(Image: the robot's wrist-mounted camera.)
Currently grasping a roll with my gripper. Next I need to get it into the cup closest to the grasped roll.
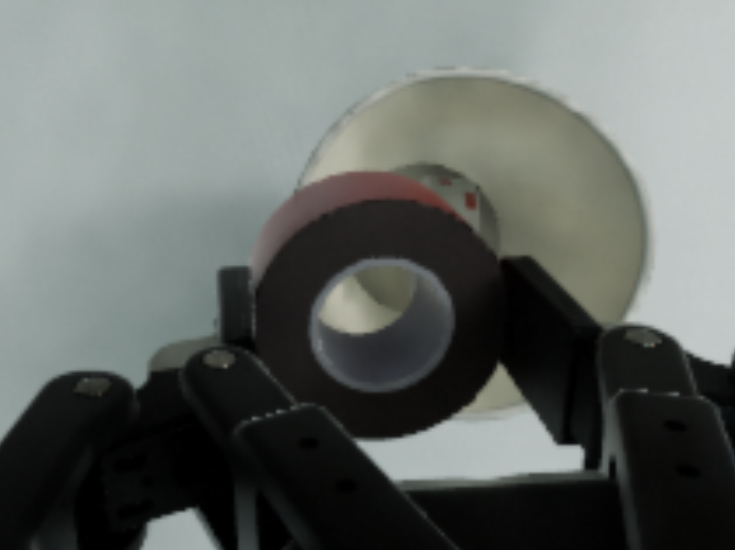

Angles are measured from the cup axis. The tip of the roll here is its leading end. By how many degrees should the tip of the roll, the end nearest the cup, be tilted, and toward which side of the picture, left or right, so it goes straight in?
9° to the right
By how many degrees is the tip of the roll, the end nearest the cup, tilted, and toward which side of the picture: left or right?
9° to the left
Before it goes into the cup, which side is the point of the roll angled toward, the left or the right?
It's angled toward the left.
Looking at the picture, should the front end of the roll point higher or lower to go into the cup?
lower
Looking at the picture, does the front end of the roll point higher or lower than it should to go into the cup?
higher
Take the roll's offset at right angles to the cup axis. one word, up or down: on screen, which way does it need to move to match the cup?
up
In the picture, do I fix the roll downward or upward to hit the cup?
Fix it upward in the picture.
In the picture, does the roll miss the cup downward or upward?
It misses downward in the picture.
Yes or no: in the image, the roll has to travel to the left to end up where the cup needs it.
No
